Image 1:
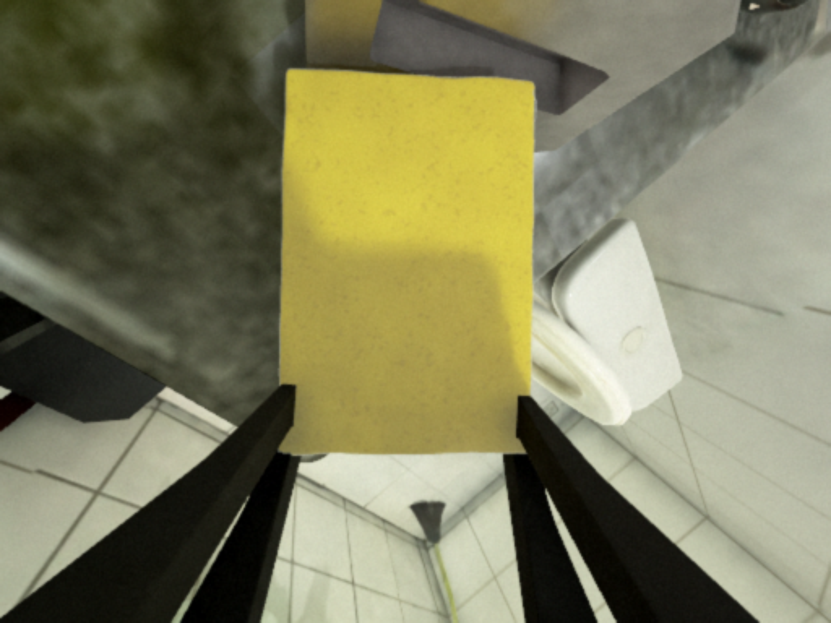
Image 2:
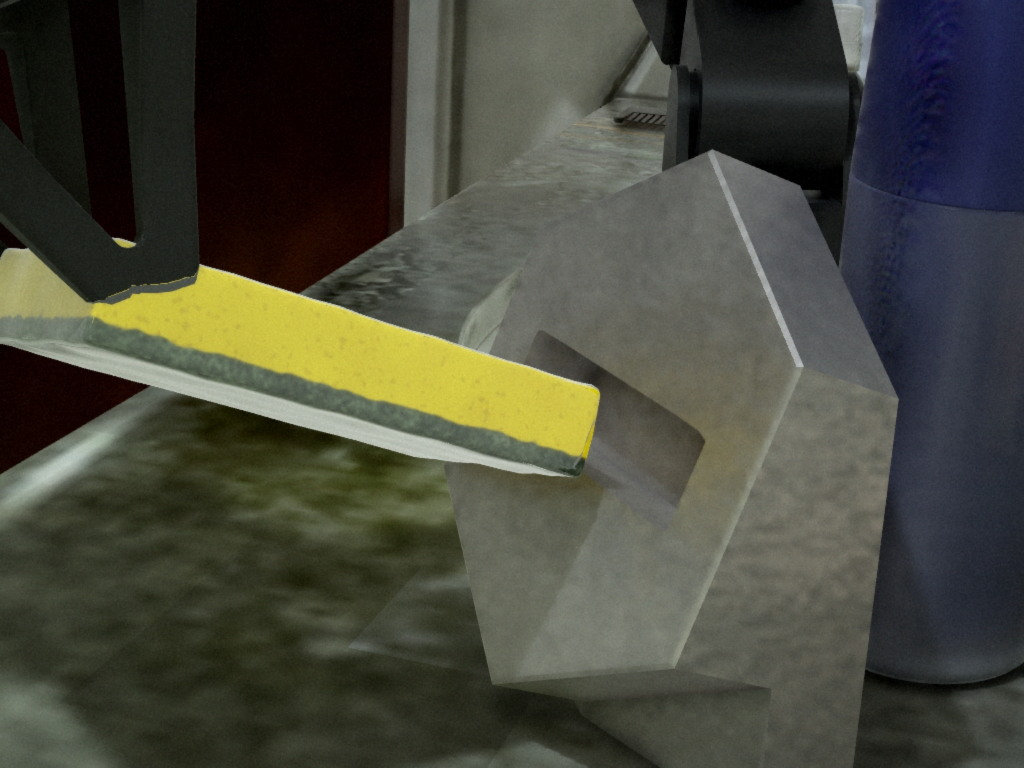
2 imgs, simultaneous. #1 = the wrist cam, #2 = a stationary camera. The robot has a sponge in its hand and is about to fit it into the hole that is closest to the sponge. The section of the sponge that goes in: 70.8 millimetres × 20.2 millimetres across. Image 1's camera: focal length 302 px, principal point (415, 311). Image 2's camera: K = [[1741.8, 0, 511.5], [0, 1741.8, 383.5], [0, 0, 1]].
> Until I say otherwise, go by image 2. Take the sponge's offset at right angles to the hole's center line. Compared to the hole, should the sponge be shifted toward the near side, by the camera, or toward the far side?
Toward the near side, 23.8 mm.

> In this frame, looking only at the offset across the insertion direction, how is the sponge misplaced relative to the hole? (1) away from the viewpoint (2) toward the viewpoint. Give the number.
1

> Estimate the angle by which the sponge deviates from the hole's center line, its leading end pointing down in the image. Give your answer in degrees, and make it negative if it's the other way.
0

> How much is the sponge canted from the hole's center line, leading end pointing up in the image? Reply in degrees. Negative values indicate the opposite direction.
0

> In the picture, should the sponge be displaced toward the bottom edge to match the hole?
No

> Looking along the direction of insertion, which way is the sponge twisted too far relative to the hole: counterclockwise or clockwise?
counterclockwise

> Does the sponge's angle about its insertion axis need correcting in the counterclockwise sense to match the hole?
No.
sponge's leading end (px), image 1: (411, 95)
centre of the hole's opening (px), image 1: (493, 67)
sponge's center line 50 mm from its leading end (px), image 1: (408, 257)
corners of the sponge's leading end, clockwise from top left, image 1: (283, 62), (538, 74), (512, 120), (306, 112)
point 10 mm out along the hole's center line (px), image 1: (492, 100)
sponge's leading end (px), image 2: (506, 426)
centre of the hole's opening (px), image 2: (597, 423)
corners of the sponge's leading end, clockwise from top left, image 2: (437, 377), (608, 386), (586, 483), (418, 459)
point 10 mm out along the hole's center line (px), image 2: (558, 411)
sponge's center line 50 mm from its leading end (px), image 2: (304, 368)
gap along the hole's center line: 6.7 mm
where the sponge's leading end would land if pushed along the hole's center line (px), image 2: (530, 433)
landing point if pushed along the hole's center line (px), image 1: (411, 73)
